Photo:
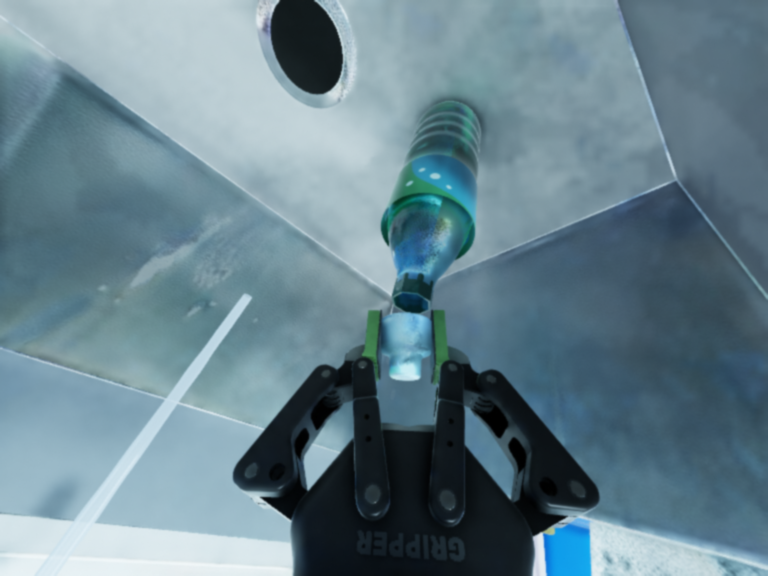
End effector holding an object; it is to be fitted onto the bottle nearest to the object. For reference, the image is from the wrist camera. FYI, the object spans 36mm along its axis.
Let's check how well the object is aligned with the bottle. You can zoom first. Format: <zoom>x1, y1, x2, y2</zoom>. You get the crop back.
<zoom>320, 250, 460, 390</zoom>
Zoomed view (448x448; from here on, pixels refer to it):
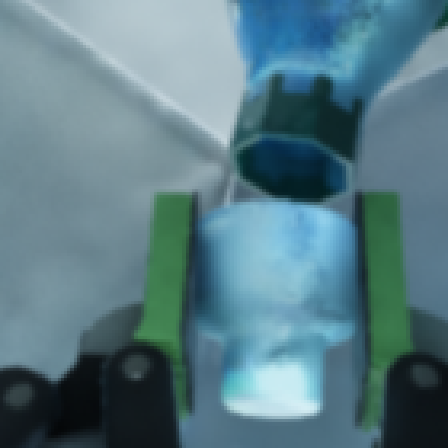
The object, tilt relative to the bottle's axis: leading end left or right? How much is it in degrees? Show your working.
Leading end at (275, 231)
30 mm back along its center line: (272, 377)
If it were straight, that would be at (246, 369)
The difference has a component of 27.6 px right
At about 5.3 px/mm, that's 27.6 / 5.3 = 5.2 mm
Its back end leans asin(5.2 / 30) = 10° that way, so its leading end points left
=> left, 10 degrees
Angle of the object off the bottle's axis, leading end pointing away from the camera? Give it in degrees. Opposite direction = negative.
-5
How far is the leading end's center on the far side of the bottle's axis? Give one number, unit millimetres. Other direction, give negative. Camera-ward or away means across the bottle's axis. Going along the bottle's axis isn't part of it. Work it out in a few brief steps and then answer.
Leading end at (275, 231), bottle at (291, 171)
Gap along the axis ≈ 16.3 mm
Pushed straight on, it lands at (289, 167)
Its miss has a component of 3.8 px towards the camera
Scale that way ≈ 2.41 px/mm
Offset = 3.8 / 2.41 = 1.6 mm
=> -1.6
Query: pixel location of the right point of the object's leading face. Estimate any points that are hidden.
(358, 237)
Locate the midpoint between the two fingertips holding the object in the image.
(273, 233)
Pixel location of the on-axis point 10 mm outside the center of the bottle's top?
(282, 210)
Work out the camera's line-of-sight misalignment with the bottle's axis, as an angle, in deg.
58 degrees
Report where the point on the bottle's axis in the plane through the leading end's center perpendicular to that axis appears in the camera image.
(277, 235)
